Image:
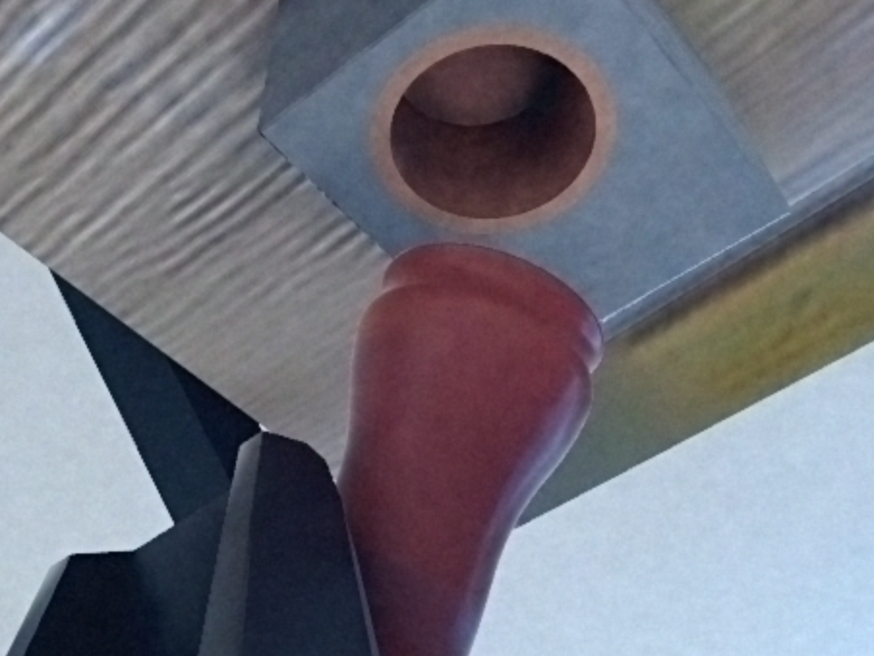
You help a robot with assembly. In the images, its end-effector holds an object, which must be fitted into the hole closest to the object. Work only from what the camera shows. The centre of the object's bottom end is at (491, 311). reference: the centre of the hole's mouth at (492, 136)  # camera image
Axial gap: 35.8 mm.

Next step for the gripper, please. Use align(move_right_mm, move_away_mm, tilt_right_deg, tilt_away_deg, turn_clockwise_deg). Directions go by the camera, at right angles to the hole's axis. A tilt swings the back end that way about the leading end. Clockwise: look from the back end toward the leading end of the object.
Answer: align(3.6, 0.3, 24, -12, 0)
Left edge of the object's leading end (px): (386, 291)
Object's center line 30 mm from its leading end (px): (397, 570)
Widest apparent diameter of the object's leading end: 232 px
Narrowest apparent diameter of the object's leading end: 124 px
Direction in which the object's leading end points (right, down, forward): [0.38, -0.71, 0.60]
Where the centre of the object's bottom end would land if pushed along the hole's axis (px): (465, 138)
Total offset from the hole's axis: 4 mm
